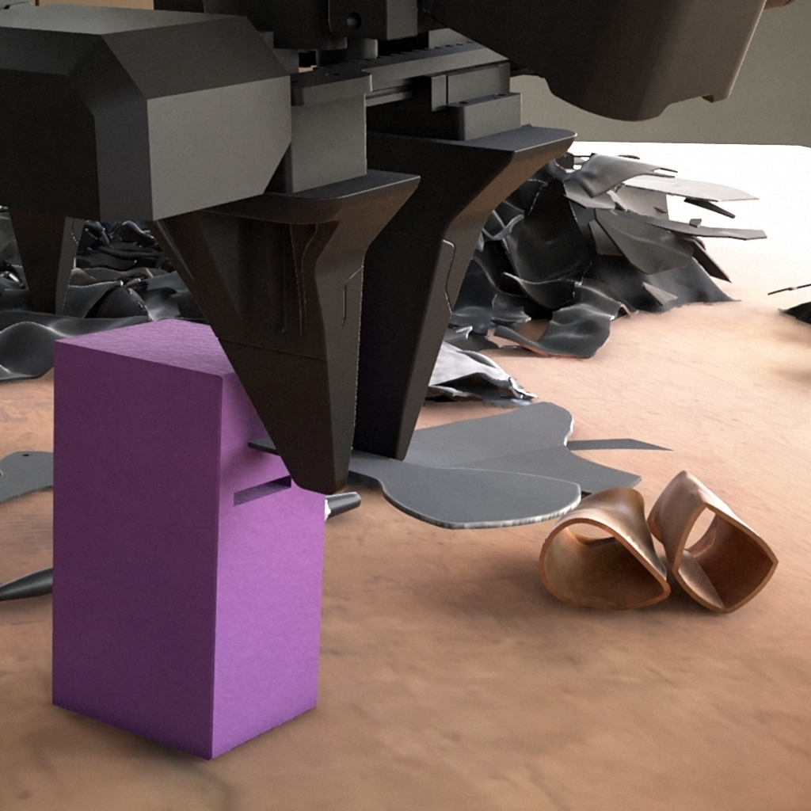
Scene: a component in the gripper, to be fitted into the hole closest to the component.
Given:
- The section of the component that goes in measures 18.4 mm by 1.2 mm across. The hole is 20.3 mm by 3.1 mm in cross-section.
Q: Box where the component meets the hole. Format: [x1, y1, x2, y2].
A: [140, 220, 530, 610]
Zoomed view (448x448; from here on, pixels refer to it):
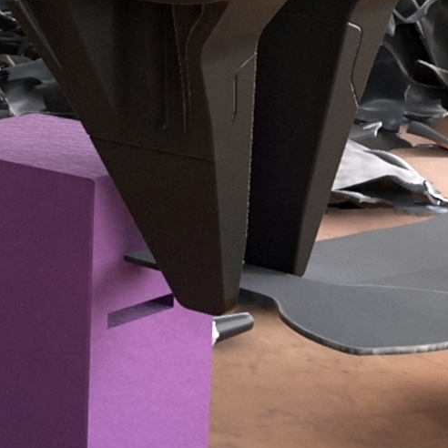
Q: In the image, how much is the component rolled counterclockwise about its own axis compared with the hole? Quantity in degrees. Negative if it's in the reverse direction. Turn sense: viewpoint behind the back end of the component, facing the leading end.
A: -3
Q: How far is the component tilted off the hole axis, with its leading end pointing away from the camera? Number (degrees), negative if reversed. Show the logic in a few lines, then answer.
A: If it were straight, the component would be seen about 54° from end-on
It's seen about 52° from end-on
Its back end leans 54 - 52 = 2° towards the camera, so its leading end points away from the camera
Answer: 2
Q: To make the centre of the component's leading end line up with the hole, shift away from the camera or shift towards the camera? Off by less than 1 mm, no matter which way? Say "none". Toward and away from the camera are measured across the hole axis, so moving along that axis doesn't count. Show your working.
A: Leading end at (146, 252), hole at (141, 310)
Gap along the axis ≈ 0.7 mm
Pushed straight in, it lands at (143, 252)
Its miss has a component of 11.6 px towards the camera
Scale that way ≈ 3.12 px/mm
Offset = 11.6 / 3.12 = 3.7 mm
Answer: away
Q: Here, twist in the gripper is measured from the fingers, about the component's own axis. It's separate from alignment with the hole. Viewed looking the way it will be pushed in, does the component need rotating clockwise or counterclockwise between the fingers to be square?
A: counterclockwise
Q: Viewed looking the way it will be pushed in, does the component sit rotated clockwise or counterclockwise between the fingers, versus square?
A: clockwise
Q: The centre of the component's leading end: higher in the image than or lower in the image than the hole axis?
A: higher
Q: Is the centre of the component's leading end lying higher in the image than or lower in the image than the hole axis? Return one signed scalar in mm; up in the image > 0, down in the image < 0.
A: 10.9
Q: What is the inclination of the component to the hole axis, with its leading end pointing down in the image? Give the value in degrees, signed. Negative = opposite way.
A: -1
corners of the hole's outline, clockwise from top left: (107, 313), (174, 291), (173, 307), (107, 329)
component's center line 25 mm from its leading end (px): (251, 280)
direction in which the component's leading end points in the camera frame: [-0.81, -0.19, 0.56]
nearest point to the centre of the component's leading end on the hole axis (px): (144, 311)
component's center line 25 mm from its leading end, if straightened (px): (254, 277)
